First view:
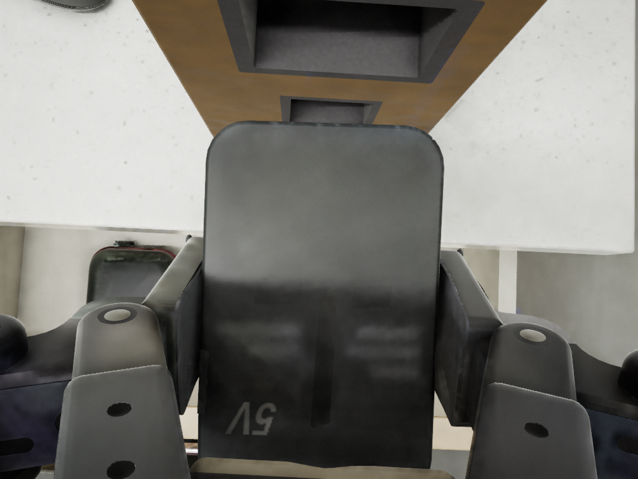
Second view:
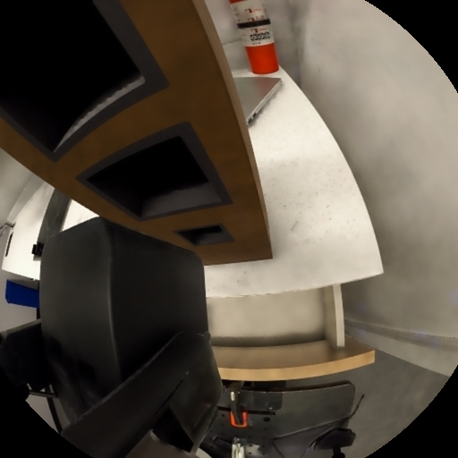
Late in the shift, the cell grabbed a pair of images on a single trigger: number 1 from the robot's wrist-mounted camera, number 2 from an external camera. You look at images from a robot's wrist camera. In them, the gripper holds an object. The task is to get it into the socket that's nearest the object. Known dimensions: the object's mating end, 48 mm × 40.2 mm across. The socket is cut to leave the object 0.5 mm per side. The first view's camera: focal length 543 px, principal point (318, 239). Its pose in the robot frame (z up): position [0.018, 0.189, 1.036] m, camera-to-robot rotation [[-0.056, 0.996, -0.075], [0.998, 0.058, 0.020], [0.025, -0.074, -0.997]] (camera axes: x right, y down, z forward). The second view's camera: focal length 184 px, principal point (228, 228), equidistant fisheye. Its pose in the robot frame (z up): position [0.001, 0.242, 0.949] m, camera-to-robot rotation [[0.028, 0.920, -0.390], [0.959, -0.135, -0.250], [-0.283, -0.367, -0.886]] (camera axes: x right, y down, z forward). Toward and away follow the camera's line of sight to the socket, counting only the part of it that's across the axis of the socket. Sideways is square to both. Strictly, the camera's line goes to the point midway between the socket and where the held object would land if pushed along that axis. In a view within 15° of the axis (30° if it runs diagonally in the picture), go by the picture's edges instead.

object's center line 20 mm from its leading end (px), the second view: (116, 303)
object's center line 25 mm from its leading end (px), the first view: (322, 242)
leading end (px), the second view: (117, 243)
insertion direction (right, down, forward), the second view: [-0.04, -0.92, 0.39]
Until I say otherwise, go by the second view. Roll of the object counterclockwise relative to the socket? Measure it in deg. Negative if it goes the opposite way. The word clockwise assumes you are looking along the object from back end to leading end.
1
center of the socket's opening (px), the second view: (152, 188)
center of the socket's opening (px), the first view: (341, 42)
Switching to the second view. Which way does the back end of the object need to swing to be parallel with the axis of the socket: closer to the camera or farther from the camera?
closer
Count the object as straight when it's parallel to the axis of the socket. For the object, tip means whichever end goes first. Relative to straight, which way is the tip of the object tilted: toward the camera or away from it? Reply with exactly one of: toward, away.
toward
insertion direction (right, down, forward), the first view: [0.05, -1.00, 0.07]
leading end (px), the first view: (326, 136)
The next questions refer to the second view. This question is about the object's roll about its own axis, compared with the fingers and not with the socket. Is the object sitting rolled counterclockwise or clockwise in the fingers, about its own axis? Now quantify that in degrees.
0 degrees
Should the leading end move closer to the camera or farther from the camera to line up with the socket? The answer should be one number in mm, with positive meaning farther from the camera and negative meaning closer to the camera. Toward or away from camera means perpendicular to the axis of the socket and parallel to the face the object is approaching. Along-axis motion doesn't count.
4.6
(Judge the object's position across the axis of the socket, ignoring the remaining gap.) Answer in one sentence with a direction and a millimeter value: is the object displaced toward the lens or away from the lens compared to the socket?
It is displaced 4.6 mm toward the lens.
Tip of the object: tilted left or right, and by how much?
Left by 5°
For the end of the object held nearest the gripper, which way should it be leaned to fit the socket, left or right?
left
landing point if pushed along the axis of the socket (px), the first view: (331, 23)
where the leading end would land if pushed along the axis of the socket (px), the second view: (132, 177)
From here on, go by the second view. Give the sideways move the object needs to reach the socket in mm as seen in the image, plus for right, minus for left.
+9.7 mm
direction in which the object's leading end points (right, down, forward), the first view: [0.04, -1.00, -0.03]
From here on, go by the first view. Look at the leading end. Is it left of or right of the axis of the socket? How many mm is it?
2.7 mm left
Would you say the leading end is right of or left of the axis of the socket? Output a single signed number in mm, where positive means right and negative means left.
-2.7
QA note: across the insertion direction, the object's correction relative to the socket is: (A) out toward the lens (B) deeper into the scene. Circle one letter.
B
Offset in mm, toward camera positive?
10.4 mm
